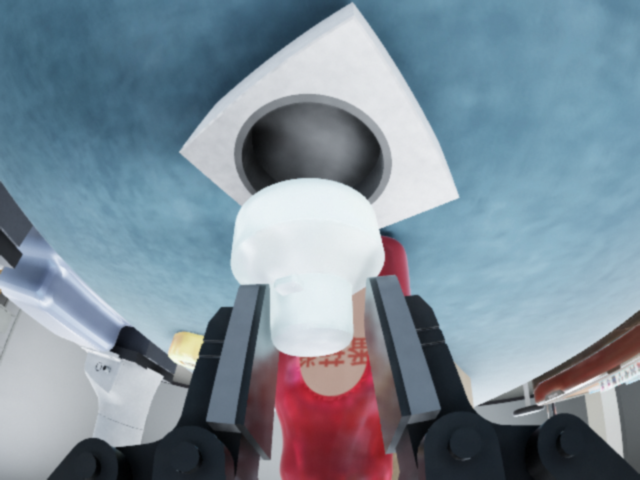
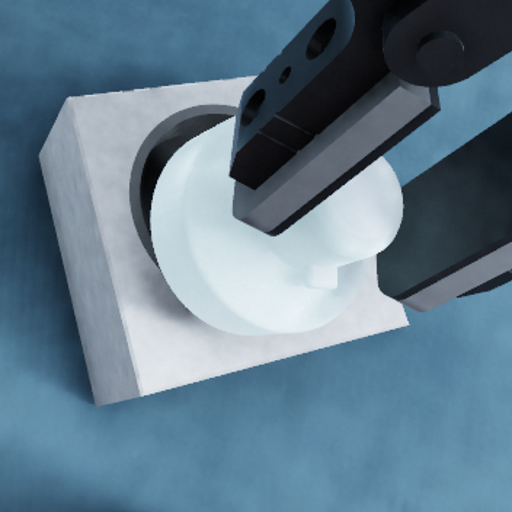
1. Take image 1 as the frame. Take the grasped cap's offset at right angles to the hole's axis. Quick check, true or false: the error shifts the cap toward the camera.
False
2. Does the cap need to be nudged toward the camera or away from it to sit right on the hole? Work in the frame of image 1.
Toward it
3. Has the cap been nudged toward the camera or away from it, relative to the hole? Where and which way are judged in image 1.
Away from it
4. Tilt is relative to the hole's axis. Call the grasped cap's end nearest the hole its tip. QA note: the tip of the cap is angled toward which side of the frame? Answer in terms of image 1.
Left
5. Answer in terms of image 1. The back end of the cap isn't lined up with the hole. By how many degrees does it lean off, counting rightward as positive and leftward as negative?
+9°
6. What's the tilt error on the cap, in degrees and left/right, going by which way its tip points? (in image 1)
9° left
